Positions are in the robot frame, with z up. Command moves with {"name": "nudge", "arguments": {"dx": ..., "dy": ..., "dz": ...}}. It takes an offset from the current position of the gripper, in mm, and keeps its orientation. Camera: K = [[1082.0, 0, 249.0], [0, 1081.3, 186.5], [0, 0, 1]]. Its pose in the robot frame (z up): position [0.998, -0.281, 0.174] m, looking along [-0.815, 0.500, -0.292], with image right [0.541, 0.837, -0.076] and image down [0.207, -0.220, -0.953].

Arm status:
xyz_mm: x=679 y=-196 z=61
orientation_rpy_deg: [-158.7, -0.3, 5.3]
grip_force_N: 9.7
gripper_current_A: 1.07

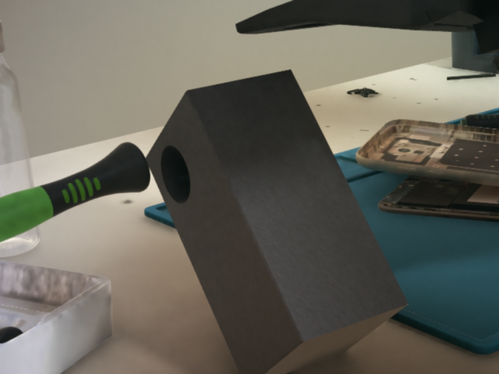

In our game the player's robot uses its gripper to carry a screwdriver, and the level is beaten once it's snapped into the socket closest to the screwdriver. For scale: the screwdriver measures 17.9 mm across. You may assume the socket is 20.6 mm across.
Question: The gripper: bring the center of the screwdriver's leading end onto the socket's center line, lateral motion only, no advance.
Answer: {"name": "nudge", "arguments": {"dx": 5, "dy": 0, "dz": -5}}
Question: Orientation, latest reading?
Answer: [-158.7, -0.3, 5.3]
